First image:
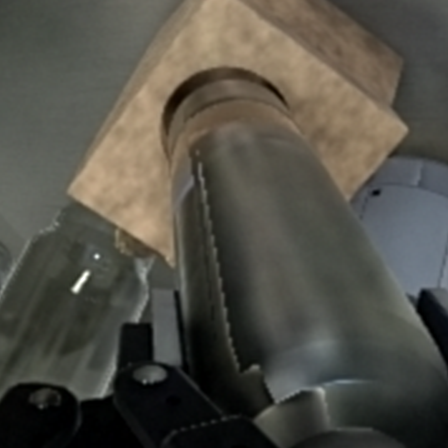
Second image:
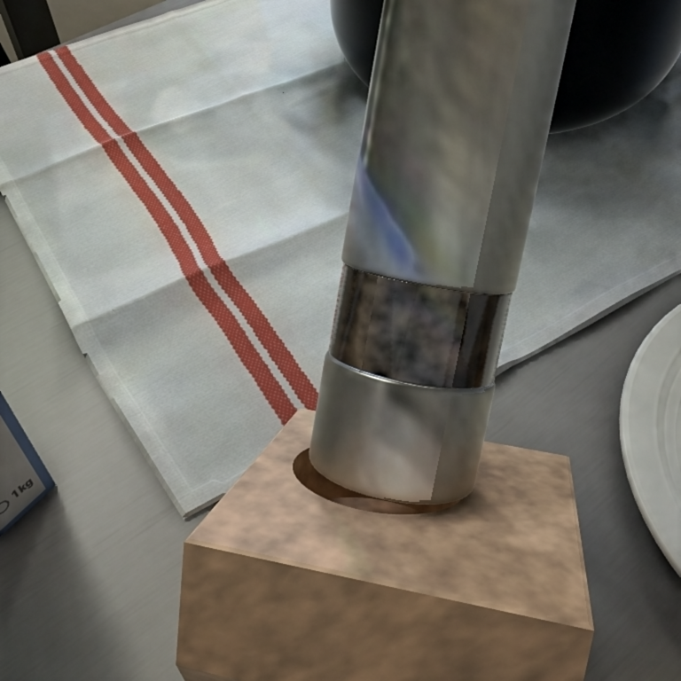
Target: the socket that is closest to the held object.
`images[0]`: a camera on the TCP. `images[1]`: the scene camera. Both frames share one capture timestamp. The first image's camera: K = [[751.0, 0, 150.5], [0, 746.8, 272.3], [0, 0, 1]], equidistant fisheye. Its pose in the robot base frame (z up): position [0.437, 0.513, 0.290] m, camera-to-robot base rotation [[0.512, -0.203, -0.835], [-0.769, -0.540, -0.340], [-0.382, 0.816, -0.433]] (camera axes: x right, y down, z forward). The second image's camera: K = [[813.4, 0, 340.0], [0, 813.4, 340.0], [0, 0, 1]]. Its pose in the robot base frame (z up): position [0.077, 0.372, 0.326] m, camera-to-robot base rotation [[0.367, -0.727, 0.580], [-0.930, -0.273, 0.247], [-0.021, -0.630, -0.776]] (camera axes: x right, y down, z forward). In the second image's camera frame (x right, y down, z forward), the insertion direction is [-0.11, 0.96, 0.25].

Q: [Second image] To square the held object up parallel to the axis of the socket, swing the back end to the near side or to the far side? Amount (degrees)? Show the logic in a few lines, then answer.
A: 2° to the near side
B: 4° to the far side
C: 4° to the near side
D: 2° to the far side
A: Leading end at (390, 471)
50 mm back along its center line: (418, 320)
If it were straight, that would be at (410, 321)
The difference has a component of 2.3 px to the far side
At about 0.71 px/mm, that's 2.3 / 0.71 = 3.2 mm
Its back end leans asin(3.2 / 50) = 4° that way, so its leading end points to the near side
Answer: C

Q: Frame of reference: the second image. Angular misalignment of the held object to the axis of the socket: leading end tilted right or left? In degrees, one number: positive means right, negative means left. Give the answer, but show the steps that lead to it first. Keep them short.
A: Leading end at (390, 471)
50 mm back along its center line: (418, 320)
If it were straight, that would be at (410, 321)
The difference has a component of 8.0 px right
At about 3.25 px/mm, that's 8.0 / 3.25 = 2.5 mm
Its back end leans asin(2.5 / 50) = 3° that way, so its leading end points left
Answer: -3
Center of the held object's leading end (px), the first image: (231, 140)
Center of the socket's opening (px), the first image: (226, 131)
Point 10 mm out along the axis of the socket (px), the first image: (226, 138)
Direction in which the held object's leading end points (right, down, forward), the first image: [0.00, -0.45, 0.89]
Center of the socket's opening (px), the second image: (379, 473)
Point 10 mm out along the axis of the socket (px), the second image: (383, 444)
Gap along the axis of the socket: 2.1 mm
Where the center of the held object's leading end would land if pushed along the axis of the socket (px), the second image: (389, 477)
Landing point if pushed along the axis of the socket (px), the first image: (231, 138)
